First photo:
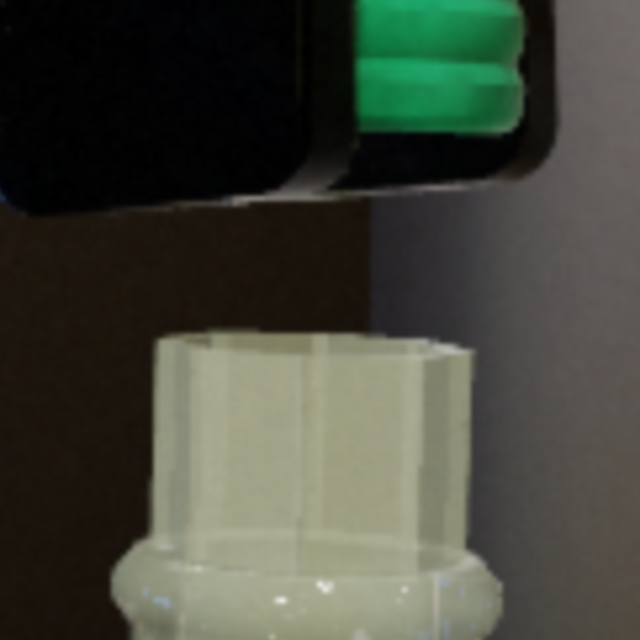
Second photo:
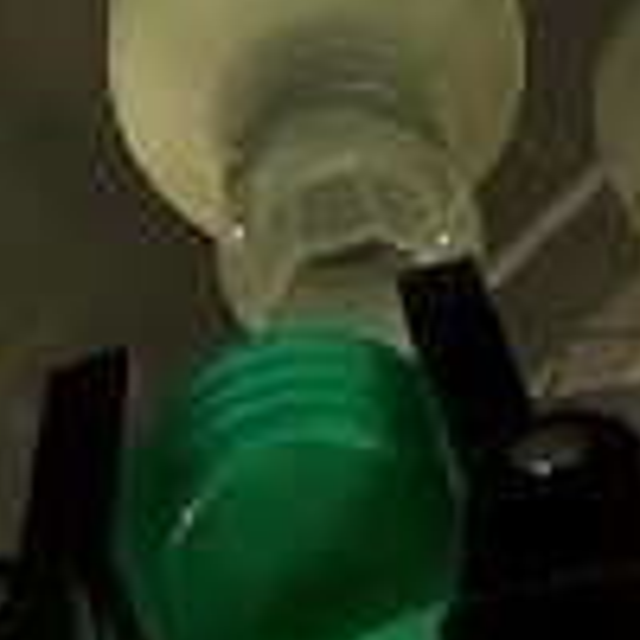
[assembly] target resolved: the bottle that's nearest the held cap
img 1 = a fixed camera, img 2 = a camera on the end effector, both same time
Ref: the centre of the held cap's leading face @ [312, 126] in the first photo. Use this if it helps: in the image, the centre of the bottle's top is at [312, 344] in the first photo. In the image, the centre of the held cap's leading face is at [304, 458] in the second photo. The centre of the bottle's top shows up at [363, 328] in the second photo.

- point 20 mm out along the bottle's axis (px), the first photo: [322, 39]
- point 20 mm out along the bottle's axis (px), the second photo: [382, 442]
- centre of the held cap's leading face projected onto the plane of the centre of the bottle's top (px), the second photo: [296, 376]
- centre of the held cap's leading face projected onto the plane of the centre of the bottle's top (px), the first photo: [305, 353]

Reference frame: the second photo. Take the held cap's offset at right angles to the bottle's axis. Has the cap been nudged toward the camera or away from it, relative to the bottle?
Away from it

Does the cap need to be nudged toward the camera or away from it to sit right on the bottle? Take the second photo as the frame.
Toward it

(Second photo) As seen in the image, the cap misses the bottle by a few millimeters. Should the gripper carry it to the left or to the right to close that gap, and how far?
To the right, 6.5 mm

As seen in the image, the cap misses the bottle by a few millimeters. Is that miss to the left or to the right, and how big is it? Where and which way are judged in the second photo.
To the left, 6.5 mm

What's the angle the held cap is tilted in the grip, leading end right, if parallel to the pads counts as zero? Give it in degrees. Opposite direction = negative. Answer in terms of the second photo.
0

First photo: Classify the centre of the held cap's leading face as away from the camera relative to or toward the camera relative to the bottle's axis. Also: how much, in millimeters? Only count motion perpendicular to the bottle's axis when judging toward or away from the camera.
7.5 mm toward

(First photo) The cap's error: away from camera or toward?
Toward the camera.
